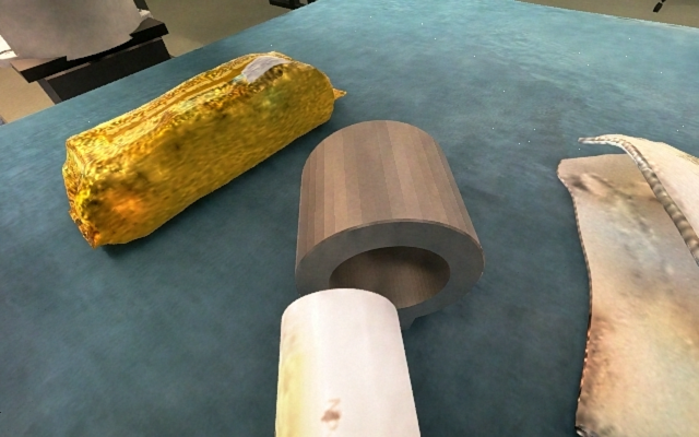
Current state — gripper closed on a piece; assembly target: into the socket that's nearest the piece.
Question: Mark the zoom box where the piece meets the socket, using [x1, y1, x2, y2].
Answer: [170, 87, 520, 437]
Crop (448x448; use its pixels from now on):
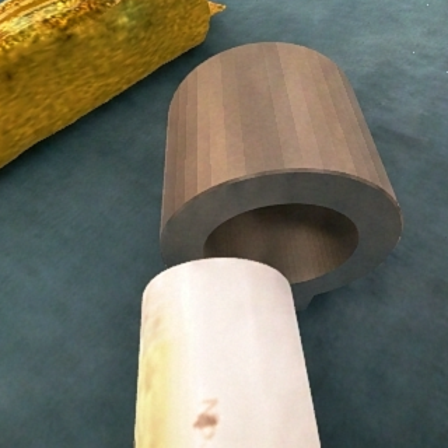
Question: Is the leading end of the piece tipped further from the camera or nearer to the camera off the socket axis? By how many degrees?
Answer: nearer, 0.7°
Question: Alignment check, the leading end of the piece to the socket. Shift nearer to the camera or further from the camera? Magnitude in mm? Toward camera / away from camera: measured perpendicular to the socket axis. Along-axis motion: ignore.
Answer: nearer, 0.3 mm
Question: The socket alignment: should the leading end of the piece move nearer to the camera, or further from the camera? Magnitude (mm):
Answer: nearer, 0.3 mm
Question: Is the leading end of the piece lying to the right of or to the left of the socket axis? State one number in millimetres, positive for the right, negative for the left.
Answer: -18.2
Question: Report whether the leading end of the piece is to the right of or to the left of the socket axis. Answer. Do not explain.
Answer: left
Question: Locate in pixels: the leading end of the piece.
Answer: (217, 290)
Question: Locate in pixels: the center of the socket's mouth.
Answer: (280, 250)
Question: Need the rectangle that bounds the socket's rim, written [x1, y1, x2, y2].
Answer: [202, 203, 358, 285]
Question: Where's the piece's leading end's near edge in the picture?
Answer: (208, 254)
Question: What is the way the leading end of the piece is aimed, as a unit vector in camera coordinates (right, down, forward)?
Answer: [-0.06, -0.75, 0.66]
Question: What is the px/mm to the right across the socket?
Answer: 3.6
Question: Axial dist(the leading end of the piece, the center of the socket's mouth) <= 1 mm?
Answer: no
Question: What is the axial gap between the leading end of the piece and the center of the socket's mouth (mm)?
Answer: 10.4 mm
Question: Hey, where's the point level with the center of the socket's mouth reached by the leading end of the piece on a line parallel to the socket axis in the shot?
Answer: (215, 256)
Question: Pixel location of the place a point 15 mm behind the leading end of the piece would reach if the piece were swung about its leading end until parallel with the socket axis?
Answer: (218, 349)
